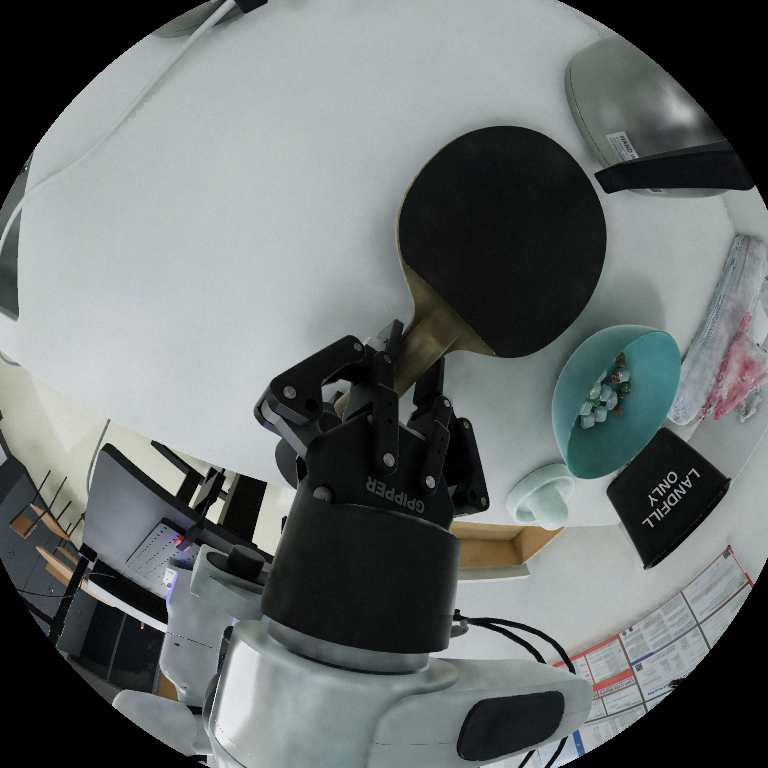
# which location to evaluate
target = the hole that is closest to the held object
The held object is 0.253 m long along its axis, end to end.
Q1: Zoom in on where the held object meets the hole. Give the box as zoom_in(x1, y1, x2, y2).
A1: zoom_in(240, 290, 440, 490)
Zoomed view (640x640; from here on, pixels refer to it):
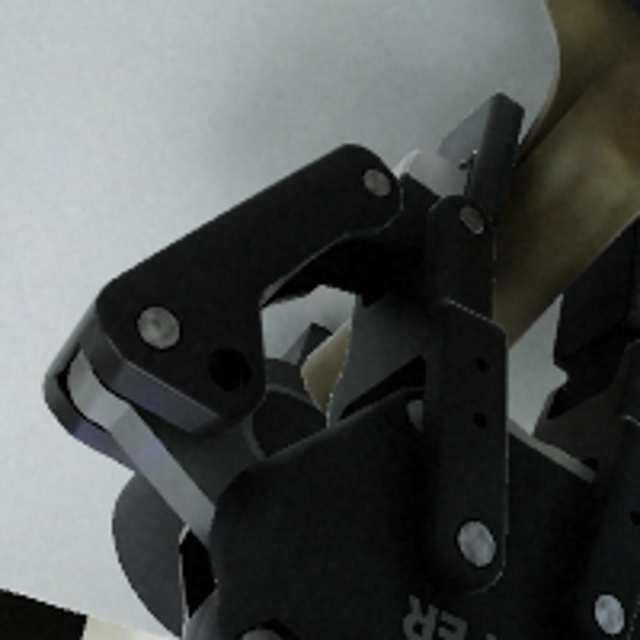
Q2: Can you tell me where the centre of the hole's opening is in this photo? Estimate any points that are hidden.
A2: (322, 454)
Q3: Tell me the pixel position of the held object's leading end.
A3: (358, 413)
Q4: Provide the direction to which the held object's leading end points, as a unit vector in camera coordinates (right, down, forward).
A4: [-0.66, 0.71, 0.26]
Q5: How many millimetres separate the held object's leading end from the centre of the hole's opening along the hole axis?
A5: 9.7 mm
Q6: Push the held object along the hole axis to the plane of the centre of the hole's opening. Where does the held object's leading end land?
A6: (332, 441)
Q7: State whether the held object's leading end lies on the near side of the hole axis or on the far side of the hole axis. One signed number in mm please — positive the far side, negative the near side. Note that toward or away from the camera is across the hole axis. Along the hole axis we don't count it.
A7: 7.1
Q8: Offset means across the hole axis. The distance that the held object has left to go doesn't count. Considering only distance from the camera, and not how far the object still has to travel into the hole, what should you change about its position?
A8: Move it closer to the camera
